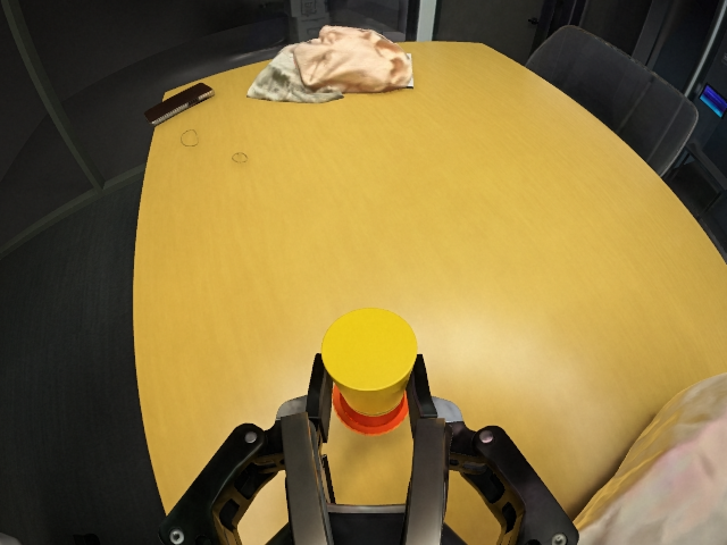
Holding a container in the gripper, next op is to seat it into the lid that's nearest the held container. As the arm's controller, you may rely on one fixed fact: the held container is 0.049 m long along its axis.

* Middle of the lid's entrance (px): (372,395)
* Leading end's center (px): (373,388)
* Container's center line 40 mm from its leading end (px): (369,355)
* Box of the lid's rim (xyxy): [340, 365, 404, 426]
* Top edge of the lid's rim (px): (371,365)
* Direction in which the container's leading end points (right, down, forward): [0.07, 0.68, 0.73]

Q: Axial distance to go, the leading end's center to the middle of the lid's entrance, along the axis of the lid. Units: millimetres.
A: Hard to tell when looking along the axis: about 3 to 23 mm. A side view would help.
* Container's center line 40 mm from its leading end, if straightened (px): (377,370)
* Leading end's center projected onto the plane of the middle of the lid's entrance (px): (372,392)
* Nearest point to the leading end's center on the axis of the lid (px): (373,390)

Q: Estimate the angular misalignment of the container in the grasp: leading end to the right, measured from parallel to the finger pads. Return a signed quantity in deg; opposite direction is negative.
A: 3

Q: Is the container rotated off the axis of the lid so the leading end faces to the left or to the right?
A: Right

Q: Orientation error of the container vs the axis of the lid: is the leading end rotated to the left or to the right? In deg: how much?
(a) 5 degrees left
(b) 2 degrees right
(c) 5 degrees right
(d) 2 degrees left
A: c

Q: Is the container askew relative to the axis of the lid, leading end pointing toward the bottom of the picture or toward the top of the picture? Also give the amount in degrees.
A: Down, 11 degrees

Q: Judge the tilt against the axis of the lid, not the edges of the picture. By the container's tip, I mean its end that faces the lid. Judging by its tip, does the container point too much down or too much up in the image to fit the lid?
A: down
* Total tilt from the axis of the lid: 12 degrees
